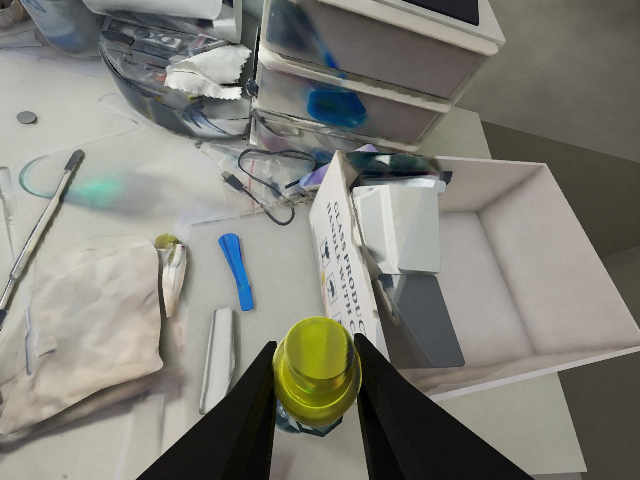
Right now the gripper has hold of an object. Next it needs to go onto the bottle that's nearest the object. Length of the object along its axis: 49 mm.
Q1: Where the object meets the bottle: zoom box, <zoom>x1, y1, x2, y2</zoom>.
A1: <zoom>250, 260, 470, 480</zoom>
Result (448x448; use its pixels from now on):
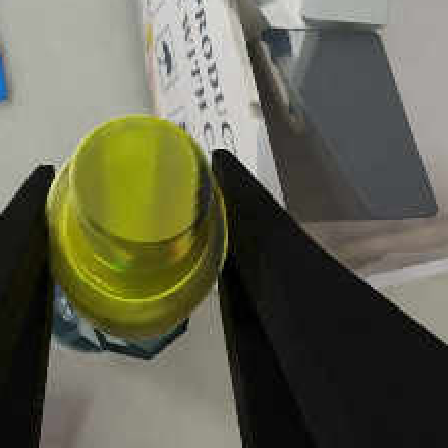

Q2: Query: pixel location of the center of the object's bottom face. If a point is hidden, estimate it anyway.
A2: (132, 248)

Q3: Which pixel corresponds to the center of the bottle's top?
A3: (140, 290)

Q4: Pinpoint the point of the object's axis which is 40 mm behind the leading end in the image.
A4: (139, 196)

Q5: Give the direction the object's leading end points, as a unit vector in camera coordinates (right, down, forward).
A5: [-0.03, 0.56, 0.83]

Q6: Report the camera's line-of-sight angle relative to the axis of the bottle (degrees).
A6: 16 degrees

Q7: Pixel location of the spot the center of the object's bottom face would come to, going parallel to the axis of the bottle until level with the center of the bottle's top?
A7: (119, 247)

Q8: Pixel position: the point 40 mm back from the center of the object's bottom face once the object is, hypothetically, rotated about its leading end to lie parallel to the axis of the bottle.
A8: (212, 249)

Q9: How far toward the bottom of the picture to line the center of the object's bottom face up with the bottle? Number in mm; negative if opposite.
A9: 7.5

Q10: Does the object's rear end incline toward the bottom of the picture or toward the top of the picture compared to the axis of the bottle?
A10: up

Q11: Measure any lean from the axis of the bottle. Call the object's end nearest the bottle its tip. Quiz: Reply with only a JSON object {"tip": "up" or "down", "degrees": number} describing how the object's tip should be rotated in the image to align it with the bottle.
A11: {"tip": "up", "degrees": 9}

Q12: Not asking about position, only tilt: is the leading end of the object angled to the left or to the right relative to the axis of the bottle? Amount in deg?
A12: right, 13 degrees

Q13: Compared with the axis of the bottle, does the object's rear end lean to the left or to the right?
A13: left
